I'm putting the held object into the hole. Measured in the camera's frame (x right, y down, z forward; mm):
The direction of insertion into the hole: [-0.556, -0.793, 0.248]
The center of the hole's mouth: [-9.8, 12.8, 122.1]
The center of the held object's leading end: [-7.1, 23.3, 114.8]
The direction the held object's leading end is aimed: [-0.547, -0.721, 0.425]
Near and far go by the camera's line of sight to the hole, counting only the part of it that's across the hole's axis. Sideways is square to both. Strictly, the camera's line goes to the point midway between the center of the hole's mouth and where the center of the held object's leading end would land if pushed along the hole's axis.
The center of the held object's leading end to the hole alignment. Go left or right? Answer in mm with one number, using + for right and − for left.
4

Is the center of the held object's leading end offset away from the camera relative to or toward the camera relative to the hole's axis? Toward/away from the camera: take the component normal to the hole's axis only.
toward

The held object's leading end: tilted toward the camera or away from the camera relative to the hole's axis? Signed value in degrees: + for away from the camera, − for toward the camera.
11
